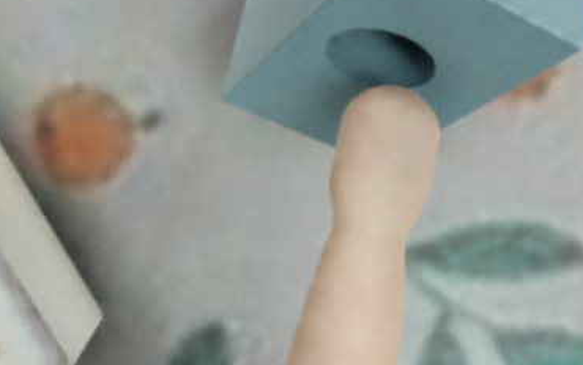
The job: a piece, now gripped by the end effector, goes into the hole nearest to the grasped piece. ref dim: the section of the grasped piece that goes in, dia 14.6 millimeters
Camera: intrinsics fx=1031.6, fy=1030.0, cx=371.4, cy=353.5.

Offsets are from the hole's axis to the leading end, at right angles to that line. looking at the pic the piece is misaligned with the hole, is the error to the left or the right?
to the right

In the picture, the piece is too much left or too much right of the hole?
Too much right

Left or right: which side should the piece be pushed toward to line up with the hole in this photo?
left

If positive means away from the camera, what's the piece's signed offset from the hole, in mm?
+2.3 mm

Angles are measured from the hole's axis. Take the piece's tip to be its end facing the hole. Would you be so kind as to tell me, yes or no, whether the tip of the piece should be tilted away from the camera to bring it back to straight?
Yes

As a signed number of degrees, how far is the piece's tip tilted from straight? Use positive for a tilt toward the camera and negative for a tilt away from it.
+3°
